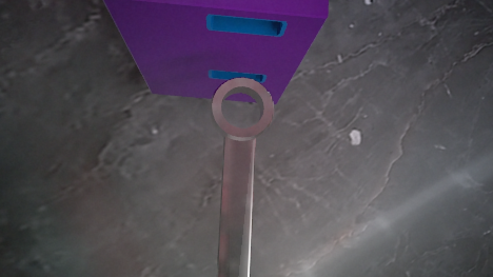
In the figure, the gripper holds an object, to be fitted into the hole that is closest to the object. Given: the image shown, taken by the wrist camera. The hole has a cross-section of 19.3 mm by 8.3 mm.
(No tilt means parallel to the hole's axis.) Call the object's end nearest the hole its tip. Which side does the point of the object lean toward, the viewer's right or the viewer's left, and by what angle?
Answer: The viewer's left, 2°

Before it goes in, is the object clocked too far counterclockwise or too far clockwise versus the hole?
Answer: clockwise

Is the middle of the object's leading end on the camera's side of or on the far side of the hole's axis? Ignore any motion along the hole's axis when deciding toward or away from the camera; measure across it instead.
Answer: far side

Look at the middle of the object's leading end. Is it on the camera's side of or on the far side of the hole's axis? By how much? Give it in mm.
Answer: 1.8 mm to the far side

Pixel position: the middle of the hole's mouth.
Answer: [246, 25]

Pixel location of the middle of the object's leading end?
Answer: [242, 79]

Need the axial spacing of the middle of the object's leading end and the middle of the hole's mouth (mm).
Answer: 14.6

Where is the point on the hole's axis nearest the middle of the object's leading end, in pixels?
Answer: [242, 77]

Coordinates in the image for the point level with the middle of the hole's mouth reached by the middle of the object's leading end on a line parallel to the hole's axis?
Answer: [246, 29]

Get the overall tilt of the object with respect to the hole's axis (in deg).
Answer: 2
